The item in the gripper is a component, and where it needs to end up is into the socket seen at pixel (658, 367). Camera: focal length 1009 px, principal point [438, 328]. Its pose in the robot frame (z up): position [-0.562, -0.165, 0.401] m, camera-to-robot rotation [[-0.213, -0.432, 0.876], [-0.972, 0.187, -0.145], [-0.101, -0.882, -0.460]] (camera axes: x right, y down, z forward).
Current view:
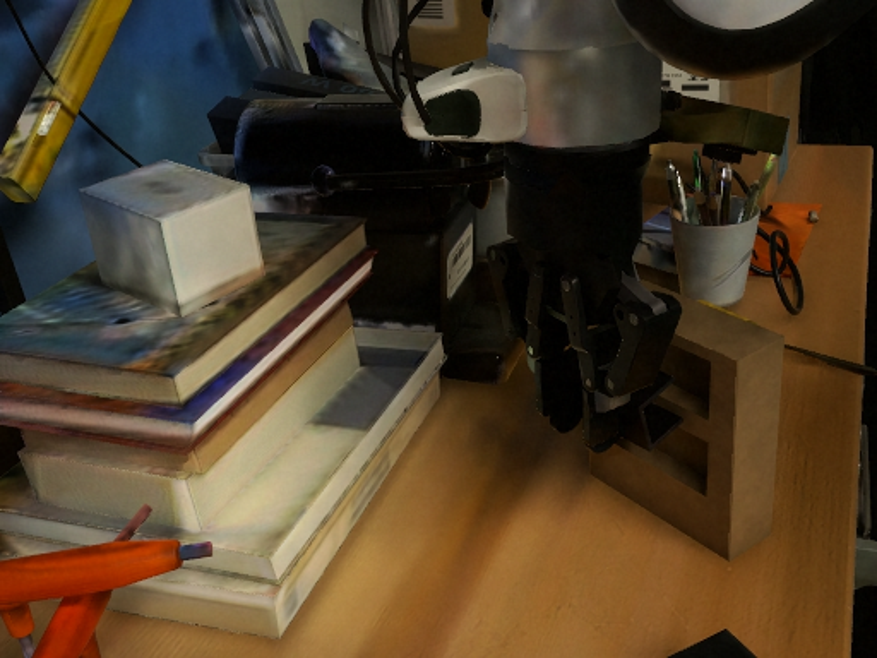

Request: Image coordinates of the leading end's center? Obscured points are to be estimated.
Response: [632, 376]
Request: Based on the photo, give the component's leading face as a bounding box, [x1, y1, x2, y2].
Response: [582, 334, 684, 421]
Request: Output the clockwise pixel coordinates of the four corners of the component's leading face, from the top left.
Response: [582, 334], [674, 376], [684, 421], [594, 377]
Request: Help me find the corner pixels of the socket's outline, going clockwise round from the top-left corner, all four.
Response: [611, 316], [710, 361], [709, 421], [612, 371]
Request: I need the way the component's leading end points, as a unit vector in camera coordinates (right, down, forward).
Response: [0.75, -0.56, 0.36]
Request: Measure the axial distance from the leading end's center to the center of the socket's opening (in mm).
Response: 6 mm
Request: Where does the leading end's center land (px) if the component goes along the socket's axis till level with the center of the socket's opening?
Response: [638, 373]
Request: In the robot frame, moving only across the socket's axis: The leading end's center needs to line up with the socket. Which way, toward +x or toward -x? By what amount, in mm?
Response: -x, 15 mm
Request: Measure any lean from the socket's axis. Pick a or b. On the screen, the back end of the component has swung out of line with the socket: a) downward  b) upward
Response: a
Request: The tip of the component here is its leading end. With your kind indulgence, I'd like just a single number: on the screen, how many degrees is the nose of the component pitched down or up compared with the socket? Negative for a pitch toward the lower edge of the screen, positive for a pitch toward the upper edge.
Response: +12°
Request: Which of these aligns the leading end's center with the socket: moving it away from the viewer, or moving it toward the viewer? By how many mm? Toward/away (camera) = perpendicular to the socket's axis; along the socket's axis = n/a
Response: toward, 20 mm
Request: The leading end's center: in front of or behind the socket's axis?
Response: behind
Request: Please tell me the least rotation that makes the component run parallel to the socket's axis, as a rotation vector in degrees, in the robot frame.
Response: [13, 6, -1]
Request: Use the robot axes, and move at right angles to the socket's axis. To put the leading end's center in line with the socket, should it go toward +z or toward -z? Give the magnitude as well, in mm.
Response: +z, 11 mm
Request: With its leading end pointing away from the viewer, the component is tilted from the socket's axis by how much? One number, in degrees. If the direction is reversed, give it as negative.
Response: -9
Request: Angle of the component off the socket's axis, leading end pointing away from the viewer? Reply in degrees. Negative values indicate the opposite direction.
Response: -9
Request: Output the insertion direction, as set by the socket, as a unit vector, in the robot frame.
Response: [0.39, -0.92, 0.00]
